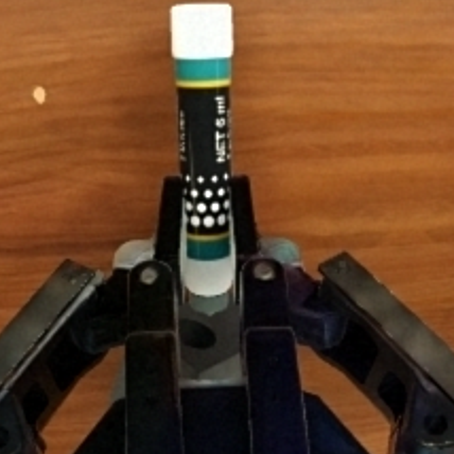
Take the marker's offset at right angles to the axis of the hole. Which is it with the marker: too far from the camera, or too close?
Too close to the camera, 12 mm.
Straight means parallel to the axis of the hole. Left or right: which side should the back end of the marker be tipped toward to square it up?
Right
